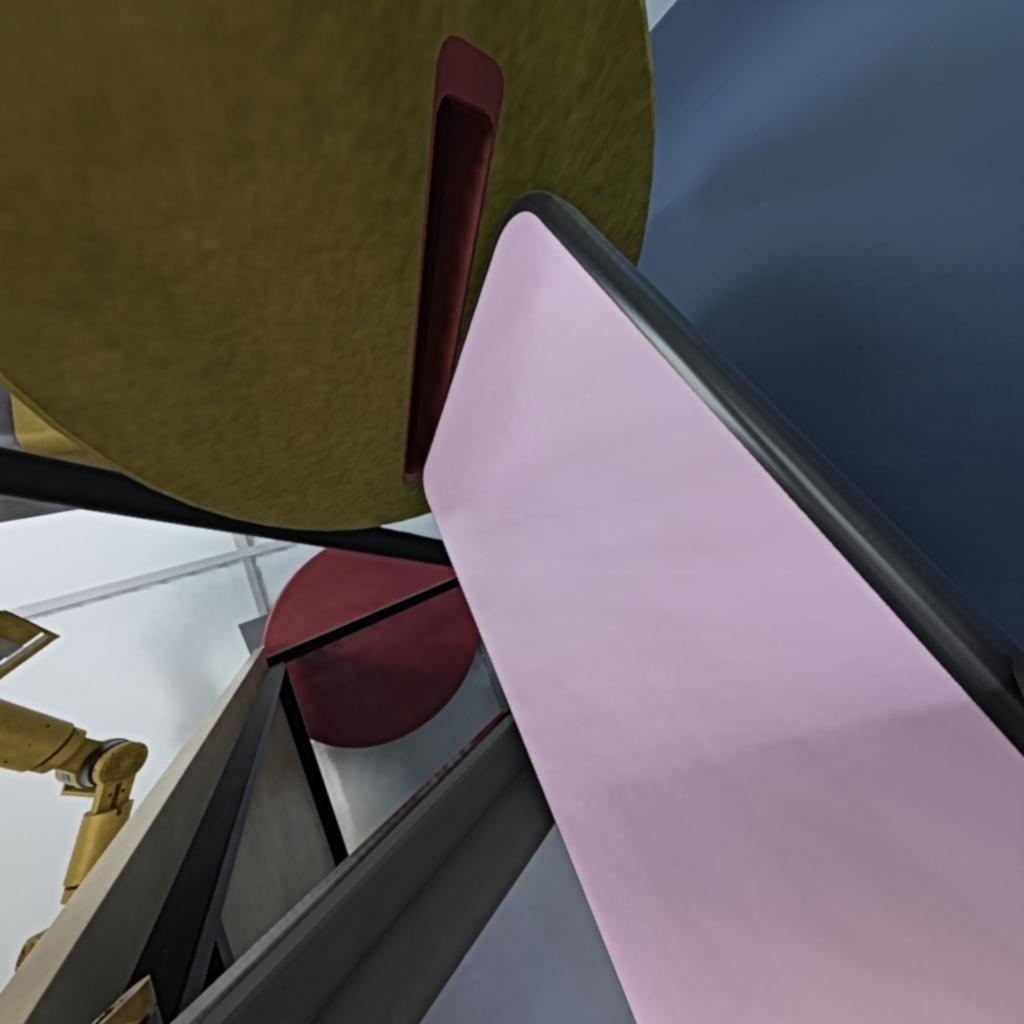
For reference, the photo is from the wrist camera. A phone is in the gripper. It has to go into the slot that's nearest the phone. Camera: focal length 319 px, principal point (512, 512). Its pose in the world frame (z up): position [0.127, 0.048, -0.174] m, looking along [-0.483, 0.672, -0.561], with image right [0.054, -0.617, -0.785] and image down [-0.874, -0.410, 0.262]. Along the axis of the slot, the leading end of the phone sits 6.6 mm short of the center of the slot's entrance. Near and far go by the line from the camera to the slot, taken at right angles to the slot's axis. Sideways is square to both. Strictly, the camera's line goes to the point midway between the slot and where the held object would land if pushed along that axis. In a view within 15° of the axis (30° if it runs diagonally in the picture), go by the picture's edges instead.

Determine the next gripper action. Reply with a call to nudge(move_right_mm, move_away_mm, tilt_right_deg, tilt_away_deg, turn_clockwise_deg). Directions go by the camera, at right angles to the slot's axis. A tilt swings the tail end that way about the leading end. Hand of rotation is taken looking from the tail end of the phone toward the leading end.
nudge(-1.1, -4.6, 9, -2, -3)

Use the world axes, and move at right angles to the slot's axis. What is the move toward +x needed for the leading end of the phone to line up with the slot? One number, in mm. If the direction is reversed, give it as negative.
2.2

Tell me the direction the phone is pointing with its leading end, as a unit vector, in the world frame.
[0.53, 0.84, -0.09]

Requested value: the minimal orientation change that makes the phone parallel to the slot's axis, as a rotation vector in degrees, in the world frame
[5, -2, 8]

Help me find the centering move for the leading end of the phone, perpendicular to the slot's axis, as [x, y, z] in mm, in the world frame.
[2.2, -1.0, 4.1]

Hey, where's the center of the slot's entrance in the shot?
(435, 355)

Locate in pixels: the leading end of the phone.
(462, 381)

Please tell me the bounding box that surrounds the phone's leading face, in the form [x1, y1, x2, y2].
[419, 196, 541, 470]

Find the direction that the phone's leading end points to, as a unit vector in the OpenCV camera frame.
[-0.42, -0.83, 0.36]

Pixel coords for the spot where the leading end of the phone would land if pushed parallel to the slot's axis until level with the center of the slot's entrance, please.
(449, 365)
